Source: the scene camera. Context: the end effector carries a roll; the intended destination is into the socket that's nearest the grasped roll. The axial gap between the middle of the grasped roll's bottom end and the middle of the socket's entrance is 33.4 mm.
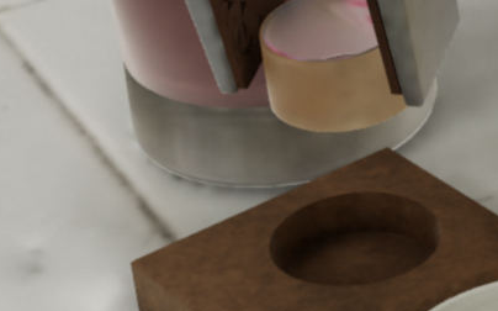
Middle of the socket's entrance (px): x=356, y=237
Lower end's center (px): x=346, y=90
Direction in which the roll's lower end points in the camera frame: [0.18, 0.83, 0.53]
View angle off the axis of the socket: 59 deg
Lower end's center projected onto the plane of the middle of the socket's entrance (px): x=364, y=227
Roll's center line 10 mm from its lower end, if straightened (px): x=340, y=47
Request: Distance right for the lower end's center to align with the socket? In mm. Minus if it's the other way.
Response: -2.0
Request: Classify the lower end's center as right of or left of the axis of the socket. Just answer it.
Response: Right
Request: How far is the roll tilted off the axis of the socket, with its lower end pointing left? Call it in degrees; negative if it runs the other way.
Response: -2
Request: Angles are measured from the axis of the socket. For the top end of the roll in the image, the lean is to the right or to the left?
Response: left
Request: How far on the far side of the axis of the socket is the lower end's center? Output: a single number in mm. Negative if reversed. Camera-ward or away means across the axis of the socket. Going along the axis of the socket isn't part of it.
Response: 3.9
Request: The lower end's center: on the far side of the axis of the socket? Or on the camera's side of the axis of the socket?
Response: Far side
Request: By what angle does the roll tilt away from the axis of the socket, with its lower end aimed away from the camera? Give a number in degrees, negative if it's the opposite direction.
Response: 3
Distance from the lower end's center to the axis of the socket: 4.3 mm
